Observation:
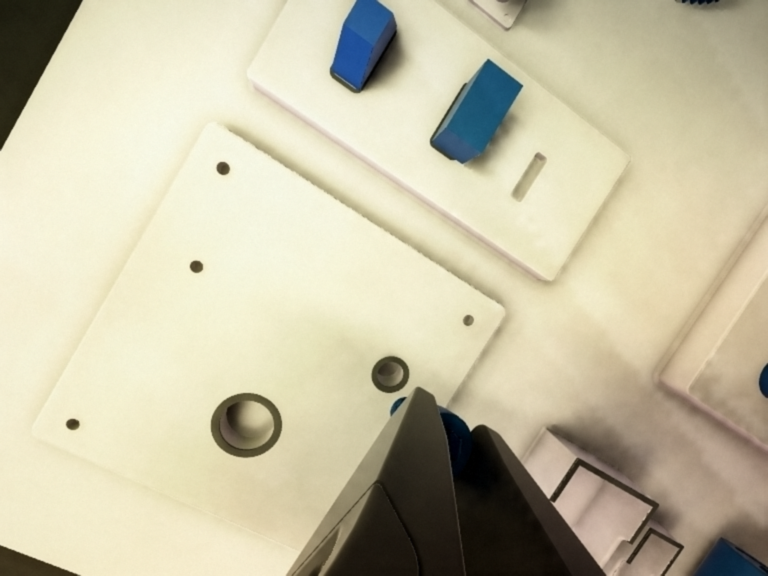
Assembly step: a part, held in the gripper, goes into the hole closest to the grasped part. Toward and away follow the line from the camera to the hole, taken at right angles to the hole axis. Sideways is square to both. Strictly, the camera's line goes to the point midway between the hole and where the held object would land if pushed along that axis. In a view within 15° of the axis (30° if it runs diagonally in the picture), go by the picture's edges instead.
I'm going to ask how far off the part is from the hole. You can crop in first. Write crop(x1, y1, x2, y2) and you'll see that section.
crop(350, 340, 450, 440)
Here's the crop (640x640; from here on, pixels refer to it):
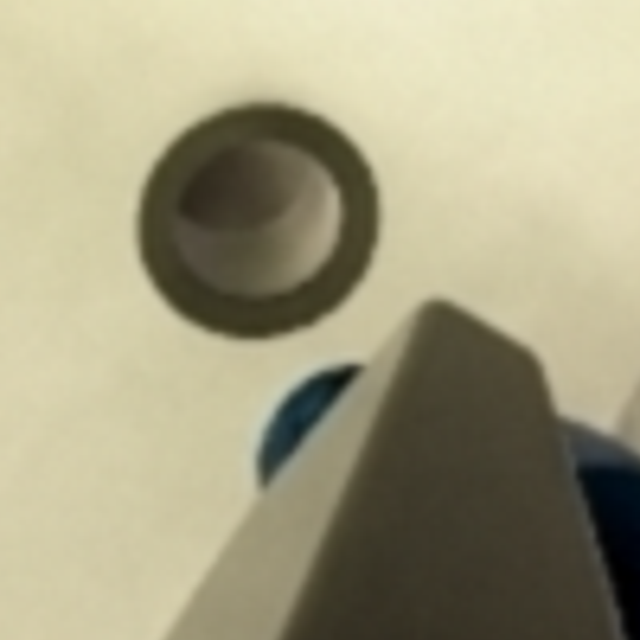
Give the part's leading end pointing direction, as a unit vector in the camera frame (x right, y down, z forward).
[-0.20, 0.10, 0.97]
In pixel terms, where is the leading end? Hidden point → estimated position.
[348, 462]
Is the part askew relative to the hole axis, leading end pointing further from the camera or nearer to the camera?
further
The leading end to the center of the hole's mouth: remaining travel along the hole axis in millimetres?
26 mm
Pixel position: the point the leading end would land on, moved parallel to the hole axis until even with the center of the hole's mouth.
[258, 227]
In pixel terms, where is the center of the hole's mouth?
[259, 222]
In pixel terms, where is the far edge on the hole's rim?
[288, 297]
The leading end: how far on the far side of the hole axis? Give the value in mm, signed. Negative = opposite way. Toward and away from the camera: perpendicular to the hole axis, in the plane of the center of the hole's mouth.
0
